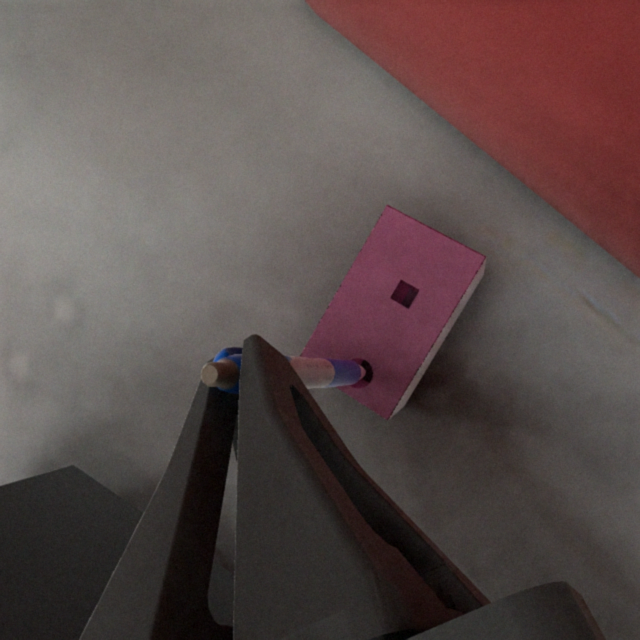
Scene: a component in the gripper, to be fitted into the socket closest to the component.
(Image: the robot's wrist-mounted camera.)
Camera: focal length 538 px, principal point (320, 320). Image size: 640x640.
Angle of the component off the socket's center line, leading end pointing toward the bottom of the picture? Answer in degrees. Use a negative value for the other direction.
3
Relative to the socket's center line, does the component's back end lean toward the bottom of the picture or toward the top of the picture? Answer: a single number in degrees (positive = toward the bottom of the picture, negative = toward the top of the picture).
-3
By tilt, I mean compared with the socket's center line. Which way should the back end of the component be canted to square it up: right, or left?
It should be canted right.
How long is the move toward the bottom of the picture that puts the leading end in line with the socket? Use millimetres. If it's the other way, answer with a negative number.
0.6
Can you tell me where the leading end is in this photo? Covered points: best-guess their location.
(361, 372)
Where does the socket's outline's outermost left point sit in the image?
(342, 373)
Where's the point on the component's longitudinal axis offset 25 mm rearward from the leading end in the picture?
(346, 372)
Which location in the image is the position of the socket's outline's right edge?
(373, 373)
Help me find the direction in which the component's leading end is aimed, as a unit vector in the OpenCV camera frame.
[0.30, 0.09, 0.95]
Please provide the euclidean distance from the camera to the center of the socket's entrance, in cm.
24.7 cm
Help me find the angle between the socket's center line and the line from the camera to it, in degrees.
12
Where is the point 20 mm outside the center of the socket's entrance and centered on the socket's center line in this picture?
(348, 375)
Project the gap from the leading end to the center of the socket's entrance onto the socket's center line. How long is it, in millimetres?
Hard to tell when looking along the axis: about 0 to 26 mm. A side view would settle it.
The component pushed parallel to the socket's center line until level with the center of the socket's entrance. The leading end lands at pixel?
(362, 371)
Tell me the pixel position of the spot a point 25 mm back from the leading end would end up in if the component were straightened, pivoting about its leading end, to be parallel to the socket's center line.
(348, 375)
